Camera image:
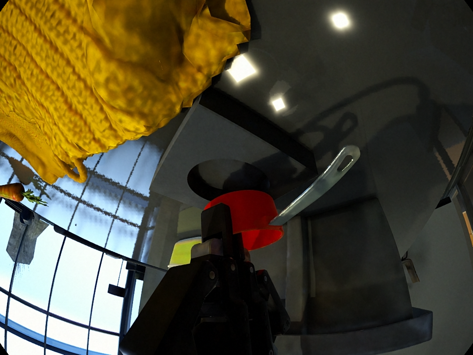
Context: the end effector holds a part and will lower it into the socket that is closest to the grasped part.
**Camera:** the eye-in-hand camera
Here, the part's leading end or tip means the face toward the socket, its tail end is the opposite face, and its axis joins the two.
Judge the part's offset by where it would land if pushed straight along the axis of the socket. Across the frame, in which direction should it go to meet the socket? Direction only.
left
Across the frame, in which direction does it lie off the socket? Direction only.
right
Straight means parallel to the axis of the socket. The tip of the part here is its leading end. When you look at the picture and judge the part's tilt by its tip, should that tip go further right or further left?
The tip should go further right.
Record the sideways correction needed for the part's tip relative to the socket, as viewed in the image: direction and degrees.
Right, 13°
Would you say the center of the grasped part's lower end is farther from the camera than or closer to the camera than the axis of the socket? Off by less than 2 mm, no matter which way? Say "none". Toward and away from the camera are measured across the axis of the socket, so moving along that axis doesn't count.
Farther
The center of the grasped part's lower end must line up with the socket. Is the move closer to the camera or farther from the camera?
Closer
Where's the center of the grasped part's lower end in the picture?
[238, 206]
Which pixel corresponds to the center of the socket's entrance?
[227, 185]
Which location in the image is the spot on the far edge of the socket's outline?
[227, 204]
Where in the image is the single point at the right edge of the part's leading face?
[271, 202]
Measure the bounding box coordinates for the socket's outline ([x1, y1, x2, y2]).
[187, 158, 269, 204]
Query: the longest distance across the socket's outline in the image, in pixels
83 px
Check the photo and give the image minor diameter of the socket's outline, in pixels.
45 px
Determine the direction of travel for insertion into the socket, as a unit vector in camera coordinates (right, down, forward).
[0.06, -0.81, 0.58]
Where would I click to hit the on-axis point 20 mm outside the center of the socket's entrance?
[225, 208]
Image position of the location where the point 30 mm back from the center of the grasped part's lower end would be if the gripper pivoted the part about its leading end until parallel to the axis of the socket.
[235, 240]
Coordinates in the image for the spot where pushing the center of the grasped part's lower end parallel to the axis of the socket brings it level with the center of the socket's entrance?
[238, 199]
